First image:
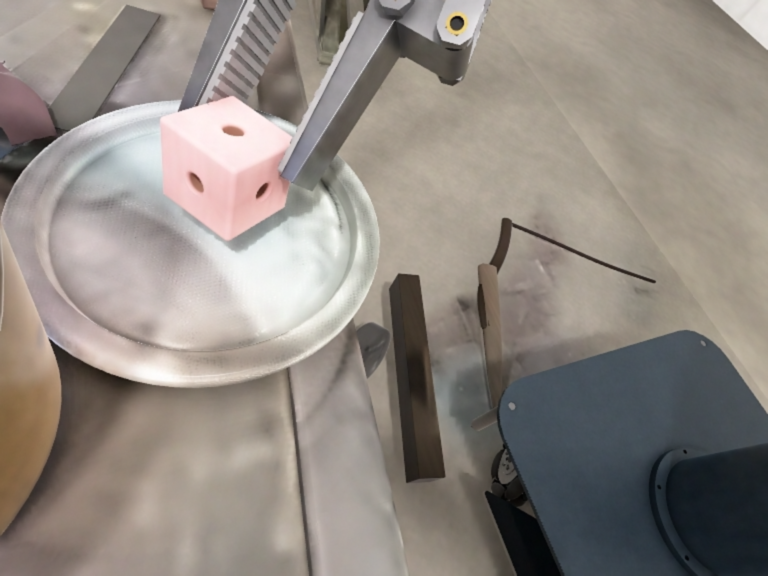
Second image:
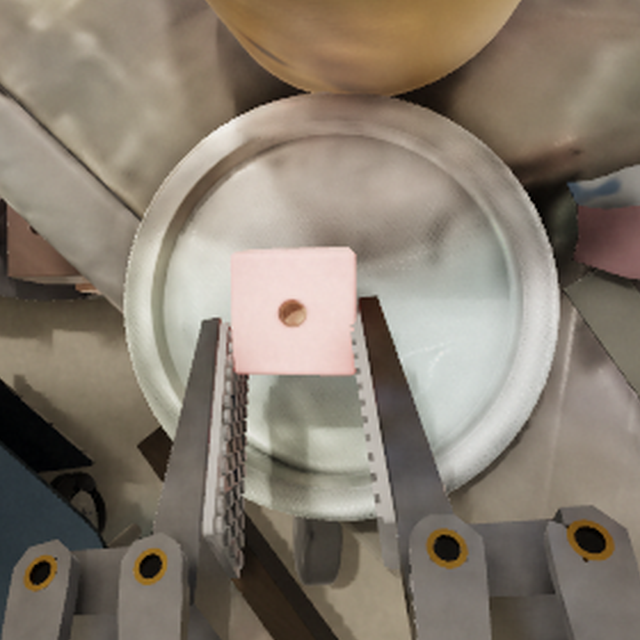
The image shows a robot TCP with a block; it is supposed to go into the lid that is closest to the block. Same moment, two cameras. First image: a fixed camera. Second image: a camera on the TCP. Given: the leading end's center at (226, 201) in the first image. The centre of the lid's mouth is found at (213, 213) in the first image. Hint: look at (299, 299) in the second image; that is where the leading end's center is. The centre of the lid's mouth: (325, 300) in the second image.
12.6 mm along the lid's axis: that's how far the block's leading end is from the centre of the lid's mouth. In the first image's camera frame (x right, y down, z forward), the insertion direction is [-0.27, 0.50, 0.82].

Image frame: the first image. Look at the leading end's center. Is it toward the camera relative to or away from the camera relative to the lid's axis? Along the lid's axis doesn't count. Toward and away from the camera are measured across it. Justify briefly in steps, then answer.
Leading end at (226, 201), lid at (213, 213)
Gap along the axis ≈ 12.6 mm
Pushed straight in, it lands at (228, 223)
Its miss has a component of 10.1 px toward the camera
Scale that way ≈ 2.06 px/mm
Offset = 10.1 / 2.06 = 4.9 mm
=> Toward
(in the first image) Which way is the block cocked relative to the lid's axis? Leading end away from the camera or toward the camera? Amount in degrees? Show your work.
If it were straight, the block would be seen about 41° from end-on
It's seen about 49° from end-on
Its top leans 49 - 41 = 8° away from the camera, so its leading end points toward the camera
=> Toward, 8°
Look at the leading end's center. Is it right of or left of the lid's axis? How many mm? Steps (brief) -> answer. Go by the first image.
Leading end at (226, 201), lid at (213, 213)
Gap along the axis ≈ 12.6 mm
Pushed straight in, it lands at (228, 223)
Its miss has a component of 13.4 px right
Scale that way ≈ 2.78 px/mm
Offset = 13.4 / 2.78 = 4.8 mm
=> Right, 4.8 mm
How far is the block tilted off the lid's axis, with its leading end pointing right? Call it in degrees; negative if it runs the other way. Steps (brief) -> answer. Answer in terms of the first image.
Leading end at (226, 201)
20 mm back along its center line: (231, 154)
If it were straight, that would be at (224, 159)
The difference has a component of 7.0 px right
At about 3.28 px/mm, that's 7.0 / 3.28 = 2.1 mm
Its top leans asin(2.1 / 20) = 6° that way, so its leading end points left
=> -6
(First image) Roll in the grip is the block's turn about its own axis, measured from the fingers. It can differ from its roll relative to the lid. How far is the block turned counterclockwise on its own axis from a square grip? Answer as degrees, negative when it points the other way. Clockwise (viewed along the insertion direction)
-8
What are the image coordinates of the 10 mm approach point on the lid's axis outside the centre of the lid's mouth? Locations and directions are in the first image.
(212, 195)
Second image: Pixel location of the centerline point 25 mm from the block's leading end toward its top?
(293, 311)
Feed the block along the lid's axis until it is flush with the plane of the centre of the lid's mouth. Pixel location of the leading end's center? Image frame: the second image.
(303, 301)
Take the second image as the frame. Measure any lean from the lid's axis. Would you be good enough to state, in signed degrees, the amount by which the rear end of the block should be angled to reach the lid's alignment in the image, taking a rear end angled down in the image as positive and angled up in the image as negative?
-10°
